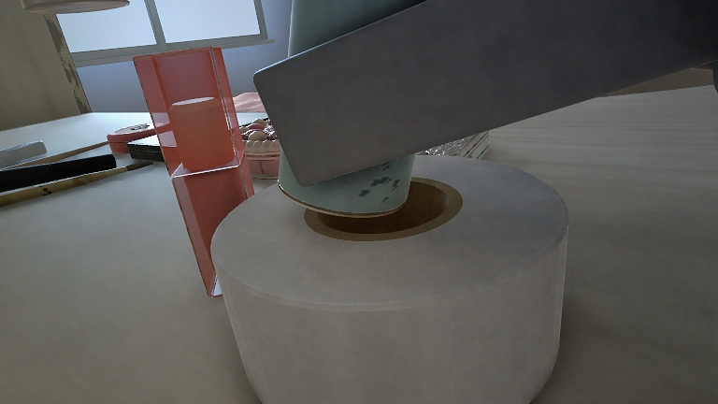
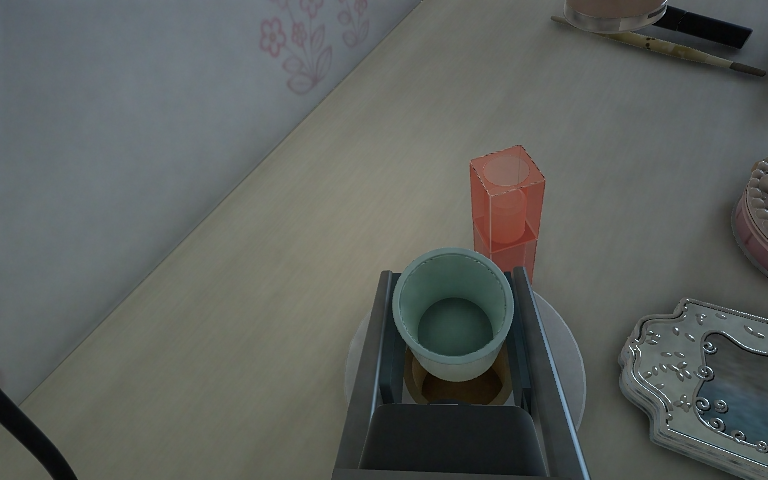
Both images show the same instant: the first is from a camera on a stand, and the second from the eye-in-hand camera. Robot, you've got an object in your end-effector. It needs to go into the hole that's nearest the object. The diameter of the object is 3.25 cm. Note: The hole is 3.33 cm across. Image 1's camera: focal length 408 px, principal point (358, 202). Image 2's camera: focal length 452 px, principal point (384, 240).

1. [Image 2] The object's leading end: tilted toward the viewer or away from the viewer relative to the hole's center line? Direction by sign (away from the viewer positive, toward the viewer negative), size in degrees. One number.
16

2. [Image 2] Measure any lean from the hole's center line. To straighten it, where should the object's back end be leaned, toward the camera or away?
It should be leaned away from the camera.

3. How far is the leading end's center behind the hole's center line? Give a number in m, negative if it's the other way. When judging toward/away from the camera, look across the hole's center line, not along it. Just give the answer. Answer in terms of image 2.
0.010

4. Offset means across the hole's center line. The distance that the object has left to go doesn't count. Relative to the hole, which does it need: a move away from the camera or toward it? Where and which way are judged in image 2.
toward
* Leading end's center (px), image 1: (342, 191)
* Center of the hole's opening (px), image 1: (381, 203)
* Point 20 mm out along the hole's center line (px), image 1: (373, 125)
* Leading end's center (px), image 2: (454, 335)
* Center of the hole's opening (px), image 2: (458, 365)
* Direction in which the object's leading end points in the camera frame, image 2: [0.16, 0.38, 0.91]
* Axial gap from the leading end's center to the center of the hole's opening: 0.004 m
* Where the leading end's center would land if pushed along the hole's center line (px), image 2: (455, 340)
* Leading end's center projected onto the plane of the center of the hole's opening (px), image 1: (344, 207)

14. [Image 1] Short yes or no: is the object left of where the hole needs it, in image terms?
Yes
